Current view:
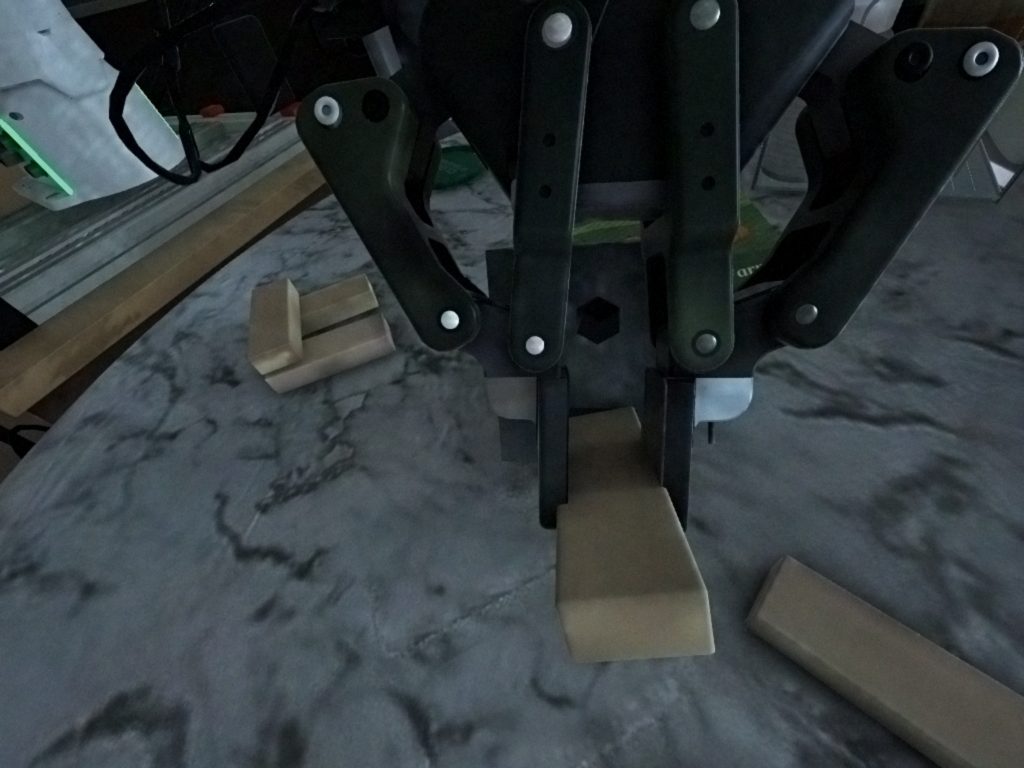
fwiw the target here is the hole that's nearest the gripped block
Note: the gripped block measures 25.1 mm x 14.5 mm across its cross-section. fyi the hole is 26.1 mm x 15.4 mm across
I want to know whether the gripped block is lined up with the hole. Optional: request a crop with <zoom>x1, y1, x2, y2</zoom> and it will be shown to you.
<zoom>420, 320, 750, 650</zoom>
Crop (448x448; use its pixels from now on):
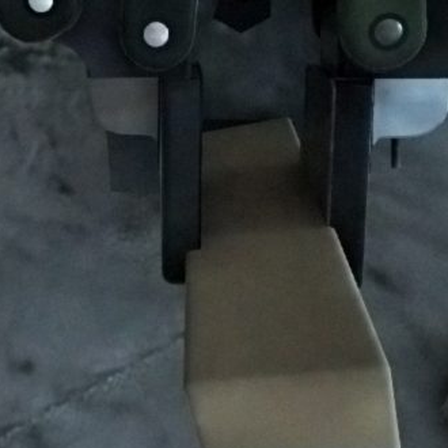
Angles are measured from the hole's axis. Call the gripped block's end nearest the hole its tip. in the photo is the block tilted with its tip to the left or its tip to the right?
left
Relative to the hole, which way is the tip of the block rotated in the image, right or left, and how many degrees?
Left, 6 degrees
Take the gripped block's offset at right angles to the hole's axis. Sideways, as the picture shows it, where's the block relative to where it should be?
Too far right
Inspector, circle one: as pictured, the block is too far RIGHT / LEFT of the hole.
Right
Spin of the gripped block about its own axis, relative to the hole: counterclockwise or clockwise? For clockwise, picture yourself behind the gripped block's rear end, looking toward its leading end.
Counterclockwise
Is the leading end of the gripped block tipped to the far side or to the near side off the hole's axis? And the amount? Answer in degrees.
1° to the near side
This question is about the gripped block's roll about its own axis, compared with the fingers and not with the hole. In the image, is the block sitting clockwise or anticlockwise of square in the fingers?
anticlockwise
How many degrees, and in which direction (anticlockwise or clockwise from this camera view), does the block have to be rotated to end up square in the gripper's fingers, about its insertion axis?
12°, clockwise
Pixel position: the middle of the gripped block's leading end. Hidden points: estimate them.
(243, 150)
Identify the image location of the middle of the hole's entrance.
(240, 148)
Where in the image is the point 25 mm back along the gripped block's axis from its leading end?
(252, 205)
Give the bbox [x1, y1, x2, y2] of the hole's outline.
[188, 118, 295, 177]
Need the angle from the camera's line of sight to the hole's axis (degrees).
25
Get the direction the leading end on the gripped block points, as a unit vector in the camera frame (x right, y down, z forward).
[0.11, -0.35, 0.93]
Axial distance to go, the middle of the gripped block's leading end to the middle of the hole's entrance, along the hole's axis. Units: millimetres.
1.7 mm
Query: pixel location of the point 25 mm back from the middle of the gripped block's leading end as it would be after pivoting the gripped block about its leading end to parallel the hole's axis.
(239, 202)
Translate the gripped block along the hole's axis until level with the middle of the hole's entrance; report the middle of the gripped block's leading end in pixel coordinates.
(243, 147)
